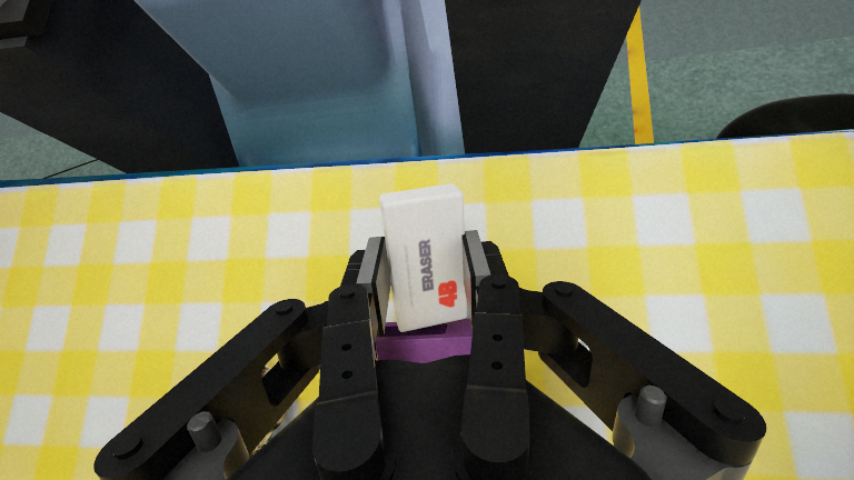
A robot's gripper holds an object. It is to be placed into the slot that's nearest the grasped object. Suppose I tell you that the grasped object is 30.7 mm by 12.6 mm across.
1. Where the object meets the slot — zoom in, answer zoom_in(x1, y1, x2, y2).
zoom_in(340, 150, 570, 380)
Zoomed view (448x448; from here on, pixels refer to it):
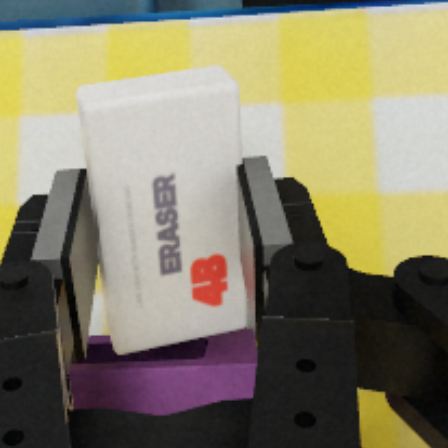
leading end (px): [176, 327]
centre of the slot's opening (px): [137, 351]
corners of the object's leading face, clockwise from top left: [106, 325], [232, 299], [249, 330], [115, 359]
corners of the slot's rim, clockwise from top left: [77, 344], [208, 338], [204, 358], [62, 364]
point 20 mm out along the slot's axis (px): [129, 267]
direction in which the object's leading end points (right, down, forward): [0.07, 0.89, 0.44]
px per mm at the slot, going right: 4.3
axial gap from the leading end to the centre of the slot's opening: 5.5 mm
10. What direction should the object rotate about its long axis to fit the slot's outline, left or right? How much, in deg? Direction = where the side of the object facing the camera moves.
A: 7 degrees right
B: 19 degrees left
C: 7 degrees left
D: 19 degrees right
B
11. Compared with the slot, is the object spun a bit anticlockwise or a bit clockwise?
anticlockwise
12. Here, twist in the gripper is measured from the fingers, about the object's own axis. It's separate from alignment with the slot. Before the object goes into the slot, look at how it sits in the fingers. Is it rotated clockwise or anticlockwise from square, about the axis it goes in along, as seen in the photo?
It's rotated anticlockwise from square.
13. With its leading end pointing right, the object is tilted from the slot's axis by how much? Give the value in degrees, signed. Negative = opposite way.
0
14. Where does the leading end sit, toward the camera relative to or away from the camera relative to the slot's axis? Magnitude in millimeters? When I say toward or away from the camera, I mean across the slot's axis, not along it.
toward, 2.8 mm
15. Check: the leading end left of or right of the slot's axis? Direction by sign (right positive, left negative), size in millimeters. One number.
9.5
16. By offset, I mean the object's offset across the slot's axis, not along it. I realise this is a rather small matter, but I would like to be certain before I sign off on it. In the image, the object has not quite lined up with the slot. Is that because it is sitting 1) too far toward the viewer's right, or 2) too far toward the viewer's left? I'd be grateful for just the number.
1
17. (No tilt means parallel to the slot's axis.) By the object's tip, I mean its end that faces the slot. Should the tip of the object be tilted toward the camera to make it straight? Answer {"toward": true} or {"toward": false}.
{"toward": true}
